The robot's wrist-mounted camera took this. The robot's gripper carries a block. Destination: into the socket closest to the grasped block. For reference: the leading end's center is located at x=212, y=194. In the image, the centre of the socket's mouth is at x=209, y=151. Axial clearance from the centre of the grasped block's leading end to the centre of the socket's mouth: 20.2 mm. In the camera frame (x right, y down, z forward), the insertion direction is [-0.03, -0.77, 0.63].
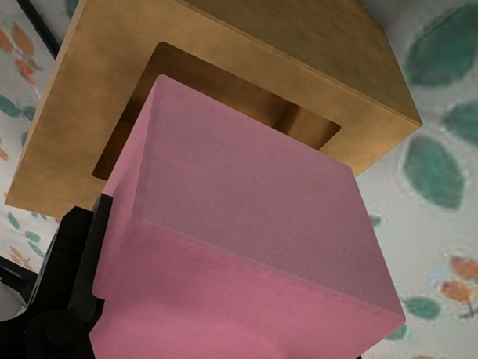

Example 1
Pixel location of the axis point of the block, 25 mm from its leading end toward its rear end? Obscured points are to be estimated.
x=212, y=249
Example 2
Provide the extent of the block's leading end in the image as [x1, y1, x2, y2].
[80, 71, 356, 277]
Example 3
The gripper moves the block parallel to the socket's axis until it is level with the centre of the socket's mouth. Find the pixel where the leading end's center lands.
x=212, y=151
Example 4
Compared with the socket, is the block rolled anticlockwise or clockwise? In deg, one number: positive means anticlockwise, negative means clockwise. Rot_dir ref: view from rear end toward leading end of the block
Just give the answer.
+1
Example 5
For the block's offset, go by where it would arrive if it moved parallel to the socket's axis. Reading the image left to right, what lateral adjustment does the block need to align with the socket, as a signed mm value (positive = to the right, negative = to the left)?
-1.0 mm
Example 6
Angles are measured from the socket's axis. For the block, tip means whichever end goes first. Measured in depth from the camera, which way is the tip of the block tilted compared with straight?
Away from the camera
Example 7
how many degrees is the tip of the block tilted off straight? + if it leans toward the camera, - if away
-10°
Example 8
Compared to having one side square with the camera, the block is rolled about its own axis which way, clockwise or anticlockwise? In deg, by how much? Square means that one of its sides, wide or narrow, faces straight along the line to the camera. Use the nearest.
29° clockwise
